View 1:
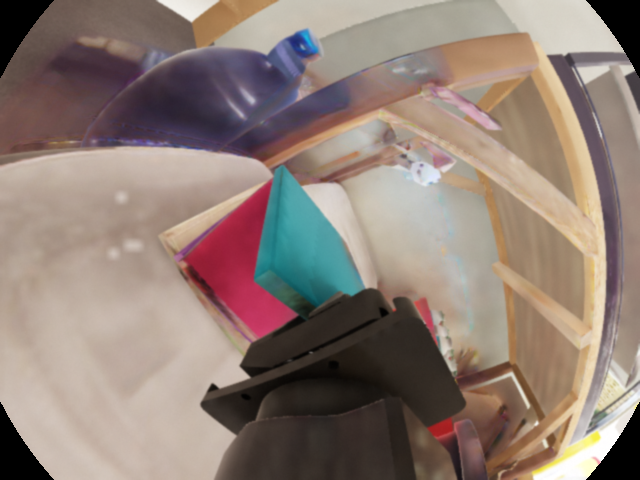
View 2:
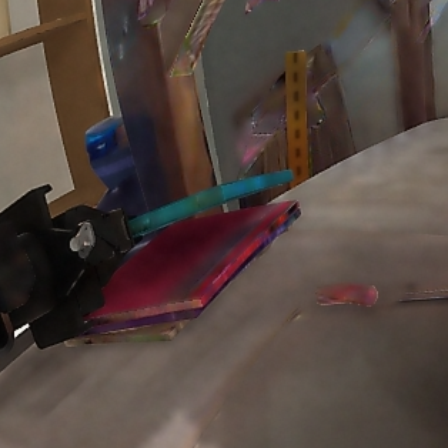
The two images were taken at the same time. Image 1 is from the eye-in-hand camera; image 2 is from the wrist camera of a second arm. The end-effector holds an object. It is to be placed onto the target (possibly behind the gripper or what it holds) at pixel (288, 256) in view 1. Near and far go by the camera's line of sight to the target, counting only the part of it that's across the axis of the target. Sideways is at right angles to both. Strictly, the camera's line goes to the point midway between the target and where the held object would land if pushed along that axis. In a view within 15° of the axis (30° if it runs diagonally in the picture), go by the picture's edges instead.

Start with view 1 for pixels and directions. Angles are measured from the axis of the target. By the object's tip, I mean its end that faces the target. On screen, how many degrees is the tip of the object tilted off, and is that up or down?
14°, down

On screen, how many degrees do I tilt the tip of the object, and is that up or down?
14°, up

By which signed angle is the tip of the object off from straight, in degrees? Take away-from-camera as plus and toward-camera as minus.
-6°

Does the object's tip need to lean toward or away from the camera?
It needs to lean away from the camera.

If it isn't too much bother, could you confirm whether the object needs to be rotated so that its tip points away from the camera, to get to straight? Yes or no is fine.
Yes

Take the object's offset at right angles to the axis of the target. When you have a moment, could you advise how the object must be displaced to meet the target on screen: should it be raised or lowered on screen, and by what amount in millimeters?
Raised, 9.1 mm

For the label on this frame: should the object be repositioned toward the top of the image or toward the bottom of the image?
Top
